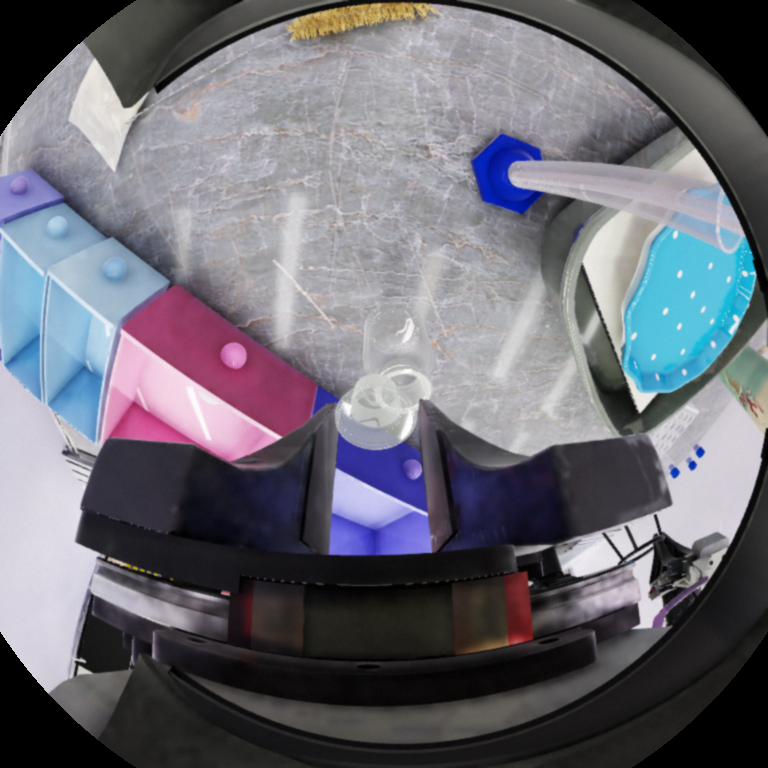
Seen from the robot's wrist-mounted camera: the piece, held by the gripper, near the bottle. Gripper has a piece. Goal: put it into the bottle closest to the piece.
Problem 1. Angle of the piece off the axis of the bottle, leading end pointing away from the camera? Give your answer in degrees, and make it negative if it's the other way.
4

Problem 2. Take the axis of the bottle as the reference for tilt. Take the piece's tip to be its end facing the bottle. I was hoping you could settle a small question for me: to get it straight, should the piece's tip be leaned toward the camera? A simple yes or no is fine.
Yes

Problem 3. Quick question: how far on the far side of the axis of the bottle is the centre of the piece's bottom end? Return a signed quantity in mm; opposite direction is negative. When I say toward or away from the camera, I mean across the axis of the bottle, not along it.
-10.0

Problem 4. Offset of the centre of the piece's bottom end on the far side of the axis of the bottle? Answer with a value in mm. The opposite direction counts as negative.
-10.0

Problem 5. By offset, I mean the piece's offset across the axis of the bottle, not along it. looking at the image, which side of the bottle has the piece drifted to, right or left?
left

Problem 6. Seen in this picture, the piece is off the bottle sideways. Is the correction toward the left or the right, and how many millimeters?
Toward the right, 14.9 mm
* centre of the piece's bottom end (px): (375, 392)
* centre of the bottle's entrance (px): (403, 392)
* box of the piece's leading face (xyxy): [353, 373, 397, 409]
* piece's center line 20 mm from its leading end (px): (375, 416)
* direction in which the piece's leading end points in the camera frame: [-0.03, -0.54, 0.84]
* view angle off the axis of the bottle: 39°
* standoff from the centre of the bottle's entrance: 9.7 mm
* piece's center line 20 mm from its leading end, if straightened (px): (376, 418)
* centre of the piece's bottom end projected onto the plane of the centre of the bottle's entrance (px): (375, 380)
